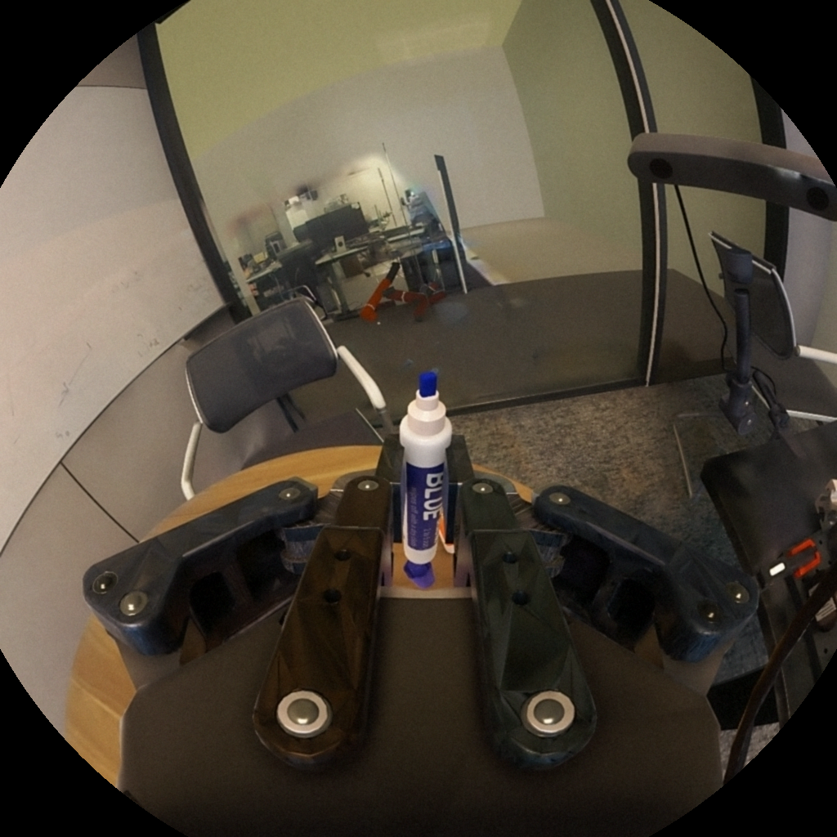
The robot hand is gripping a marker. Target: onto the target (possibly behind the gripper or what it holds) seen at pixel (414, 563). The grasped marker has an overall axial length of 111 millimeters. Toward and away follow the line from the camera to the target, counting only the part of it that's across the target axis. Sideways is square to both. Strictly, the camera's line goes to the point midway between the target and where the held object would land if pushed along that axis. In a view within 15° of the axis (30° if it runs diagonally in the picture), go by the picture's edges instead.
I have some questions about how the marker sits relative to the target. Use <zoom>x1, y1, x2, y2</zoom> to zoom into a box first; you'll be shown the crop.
<zoom>350, 530, 480, 660</zoom>
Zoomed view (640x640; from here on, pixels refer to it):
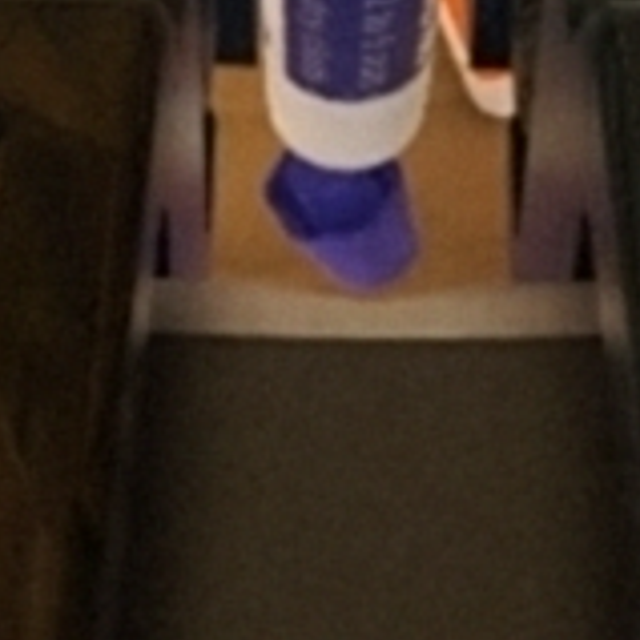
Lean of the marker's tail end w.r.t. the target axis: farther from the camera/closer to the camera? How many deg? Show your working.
Lower end at (346, 102)
10 mm back along its center line: (348, 61)
If it were straight, that would be at (322, 58)
The difference has a component of 12.8 px closer to the camera
At about 7.84 px/mm, that's 12.8 / 7.84 = 1.6 mm
Its tail end leans asin(1.6 / 10) = 9° that way, so its lower end points farther from the camera
Final answer: closer, 9°
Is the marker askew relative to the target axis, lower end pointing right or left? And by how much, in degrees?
left, 13°
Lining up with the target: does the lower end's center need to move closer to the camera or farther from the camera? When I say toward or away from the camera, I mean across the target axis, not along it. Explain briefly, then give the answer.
Lower end at (346, 102), target at (320, 164)
Gap along the axis ≈ 40.9 mm
Pushed straight on, it lands at (425, 243)
Its miss has a component of 120.0 px closer to the camera
Scale that way ≈ 6.46 px/mm
Offset = 120.0 / 6.46 = 18.6 mm
Final answer: farther
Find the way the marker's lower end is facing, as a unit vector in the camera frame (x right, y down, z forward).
[-0.02, 0.75, 0.66]
